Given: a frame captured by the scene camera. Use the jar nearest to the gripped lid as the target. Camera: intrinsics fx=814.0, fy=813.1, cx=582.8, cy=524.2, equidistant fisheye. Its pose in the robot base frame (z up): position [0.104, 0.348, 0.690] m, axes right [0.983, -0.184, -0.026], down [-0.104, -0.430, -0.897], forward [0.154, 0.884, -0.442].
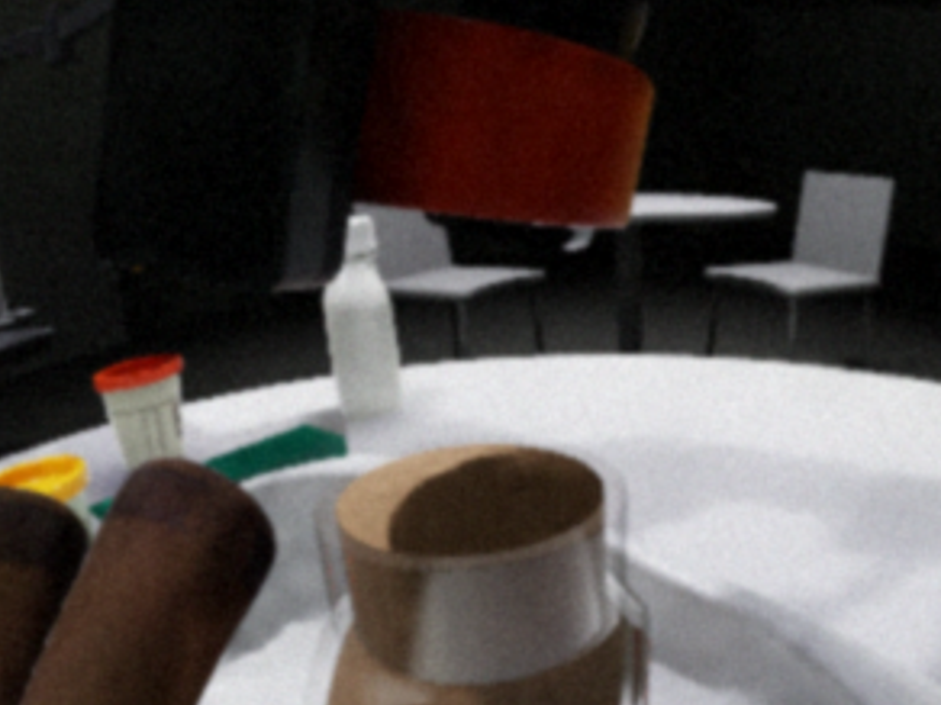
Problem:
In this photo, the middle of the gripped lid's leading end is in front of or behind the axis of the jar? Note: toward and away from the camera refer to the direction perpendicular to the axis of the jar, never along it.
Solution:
in front
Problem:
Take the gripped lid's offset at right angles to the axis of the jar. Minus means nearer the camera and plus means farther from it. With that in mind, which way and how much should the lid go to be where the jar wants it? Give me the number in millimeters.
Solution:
+5.9 mm
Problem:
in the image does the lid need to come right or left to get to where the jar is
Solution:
right
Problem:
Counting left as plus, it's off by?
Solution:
3.6 mm
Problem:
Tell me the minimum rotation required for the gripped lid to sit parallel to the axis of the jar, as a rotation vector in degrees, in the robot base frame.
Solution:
[-2, -12, 0]
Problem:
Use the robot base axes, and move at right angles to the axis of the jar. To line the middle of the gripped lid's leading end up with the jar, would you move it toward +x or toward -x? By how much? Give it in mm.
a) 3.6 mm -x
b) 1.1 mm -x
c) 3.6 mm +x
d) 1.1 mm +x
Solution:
c
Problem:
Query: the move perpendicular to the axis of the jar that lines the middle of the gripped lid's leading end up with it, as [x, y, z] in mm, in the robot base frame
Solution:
[3.6, 5.9, 0.0]
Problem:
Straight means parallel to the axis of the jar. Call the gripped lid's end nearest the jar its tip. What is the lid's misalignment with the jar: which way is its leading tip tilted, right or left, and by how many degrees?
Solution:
Left, 12 degrees
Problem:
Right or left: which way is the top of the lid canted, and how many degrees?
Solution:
Right, 12 degrees
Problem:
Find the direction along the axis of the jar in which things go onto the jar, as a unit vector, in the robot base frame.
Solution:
[0.00, 0.00, -1.00]
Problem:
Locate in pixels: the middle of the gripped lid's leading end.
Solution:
(411, 190)
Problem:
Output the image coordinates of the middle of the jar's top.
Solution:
(469, 490)
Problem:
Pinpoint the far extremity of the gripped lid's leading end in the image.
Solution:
(415, 178)
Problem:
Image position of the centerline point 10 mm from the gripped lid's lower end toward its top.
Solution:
(427, 93)
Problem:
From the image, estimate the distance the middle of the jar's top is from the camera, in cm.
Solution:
9.8 cm
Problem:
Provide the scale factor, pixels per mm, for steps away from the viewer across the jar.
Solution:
3.3
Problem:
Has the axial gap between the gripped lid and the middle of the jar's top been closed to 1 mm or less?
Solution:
no
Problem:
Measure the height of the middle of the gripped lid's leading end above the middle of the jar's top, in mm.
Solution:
35.8
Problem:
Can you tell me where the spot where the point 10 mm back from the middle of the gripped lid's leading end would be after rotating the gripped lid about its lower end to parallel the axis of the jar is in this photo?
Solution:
(406, 93)
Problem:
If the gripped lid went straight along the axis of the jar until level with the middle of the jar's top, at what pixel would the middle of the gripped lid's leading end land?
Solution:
(440, 513)
